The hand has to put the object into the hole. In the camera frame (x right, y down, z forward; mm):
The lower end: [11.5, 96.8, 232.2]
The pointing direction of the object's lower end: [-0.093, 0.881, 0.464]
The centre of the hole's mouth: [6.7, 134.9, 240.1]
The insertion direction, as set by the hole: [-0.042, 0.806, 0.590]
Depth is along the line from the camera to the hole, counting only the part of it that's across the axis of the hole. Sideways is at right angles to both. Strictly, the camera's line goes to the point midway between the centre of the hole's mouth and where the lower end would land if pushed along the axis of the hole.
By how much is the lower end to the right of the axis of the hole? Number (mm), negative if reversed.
1

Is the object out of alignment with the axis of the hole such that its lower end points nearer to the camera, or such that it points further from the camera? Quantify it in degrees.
Nearer, 9 degrees

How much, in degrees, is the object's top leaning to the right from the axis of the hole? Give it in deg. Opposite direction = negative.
2

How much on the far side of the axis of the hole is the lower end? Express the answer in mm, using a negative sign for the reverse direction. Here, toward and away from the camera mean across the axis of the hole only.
16
